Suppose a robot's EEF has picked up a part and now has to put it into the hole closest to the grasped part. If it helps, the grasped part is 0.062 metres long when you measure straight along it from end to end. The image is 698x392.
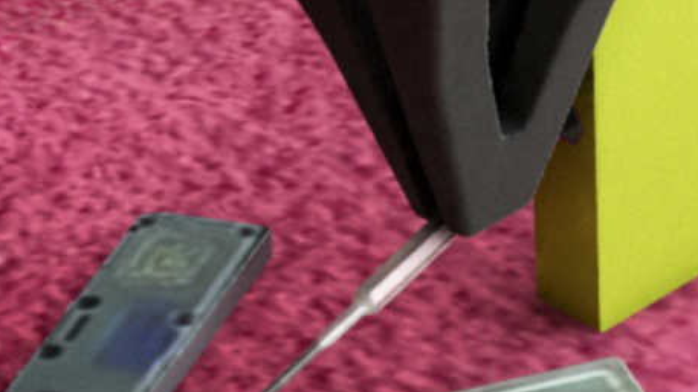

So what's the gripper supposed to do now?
Tilt the part's back end 13° toward the top of the picture and 5° toward the viewer, pivoting on its leading end. Then slide it straight in.
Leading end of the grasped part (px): x=549, y=129
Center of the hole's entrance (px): x=566, y=122
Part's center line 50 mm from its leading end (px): x=316, y=349
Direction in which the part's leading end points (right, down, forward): [0.66, -0.60, 0.45]
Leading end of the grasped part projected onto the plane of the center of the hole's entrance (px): x=565, y=120
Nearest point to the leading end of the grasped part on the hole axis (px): x=549, y=131
